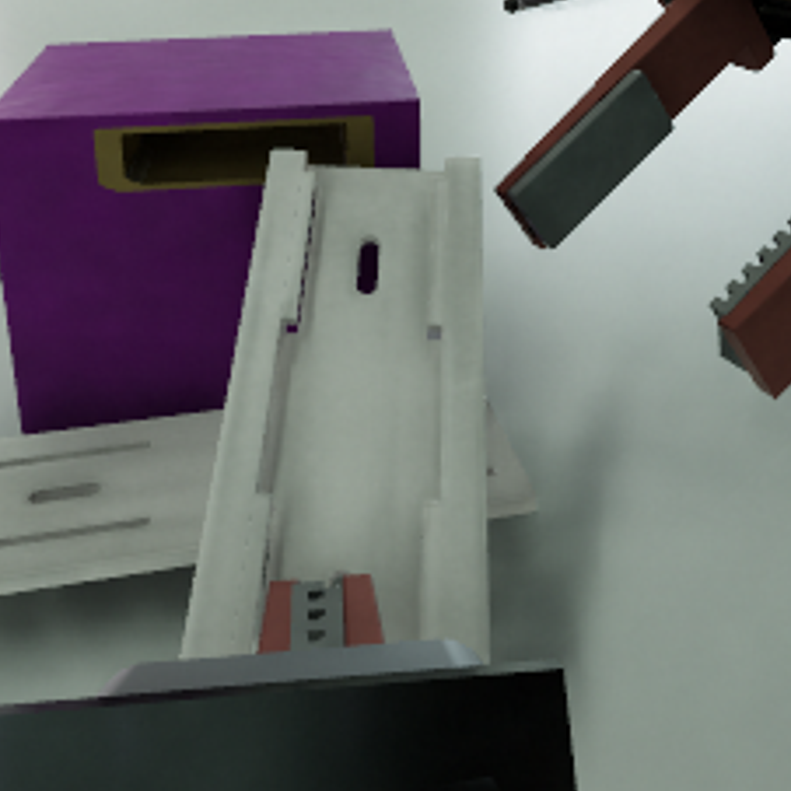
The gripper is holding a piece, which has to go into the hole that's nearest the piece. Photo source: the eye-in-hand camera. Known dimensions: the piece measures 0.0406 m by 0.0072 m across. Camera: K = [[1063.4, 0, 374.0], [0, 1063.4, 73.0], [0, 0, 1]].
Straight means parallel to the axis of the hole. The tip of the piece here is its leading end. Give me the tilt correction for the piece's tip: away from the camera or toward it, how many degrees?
Away from the camera, 27°
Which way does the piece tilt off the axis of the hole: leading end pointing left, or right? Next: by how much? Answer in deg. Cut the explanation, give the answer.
right, 8 degrees
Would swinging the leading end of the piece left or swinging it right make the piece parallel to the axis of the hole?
left
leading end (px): (375, 163)
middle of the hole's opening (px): (236, 154)
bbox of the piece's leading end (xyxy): [271, 148, 481, 178]
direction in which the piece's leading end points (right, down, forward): [0.06, -0.68, 0.73]
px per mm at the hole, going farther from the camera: 4.8
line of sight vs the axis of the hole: 20 degrees
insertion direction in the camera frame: [-0.08, -0.27, 0.96]
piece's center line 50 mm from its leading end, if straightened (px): (402, 279)
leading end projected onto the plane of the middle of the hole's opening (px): (373, 155)
